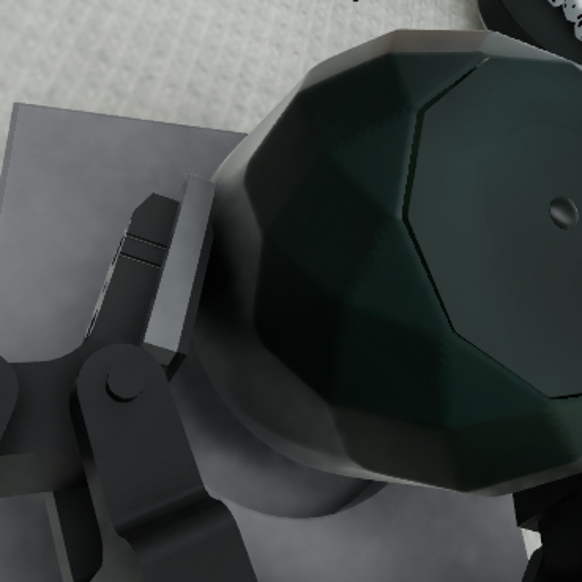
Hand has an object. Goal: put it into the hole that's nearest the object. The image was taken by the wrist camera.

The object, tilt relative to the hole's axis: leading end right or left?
right
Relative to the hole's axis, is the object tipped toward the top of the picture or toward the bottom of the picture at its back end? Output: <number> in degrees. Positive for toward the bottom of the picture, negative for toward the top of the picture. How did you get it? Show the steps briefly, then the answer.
Leading end at [362, 273]
50 mm back along its center line: [492, 232]
If it were straight, that would be at [495, 153]
The difference has a component of 76.0 px toward the bottom of the picture
At about 5.58 px/mm, that's 76.0 / 5.58 = 13.6 mm
Its back end leans asin(13.6 / 50) = 16° that way, so its leading end points toward the top of the picture
=> 16
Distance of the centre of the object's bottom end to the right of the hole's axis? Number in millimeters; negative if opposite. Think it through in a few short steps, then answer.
Leading end at [362, 273], hole at [296, 333]
Gap along the axis ≈ 31.7 mm
Pushed straight in, it lands at [306, 324]
Its miss has a component of 10.2 px right
Scale that way ≈ 3.87 px/mm
Offset = 10.2 / 3.87 = 2.6 mm
=> 2.6
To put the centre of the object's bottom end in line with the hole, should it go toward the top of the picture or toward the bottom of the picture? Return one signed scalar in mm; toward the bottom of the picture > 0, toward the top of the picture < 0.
2.8
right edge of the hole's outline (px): [436, 355]
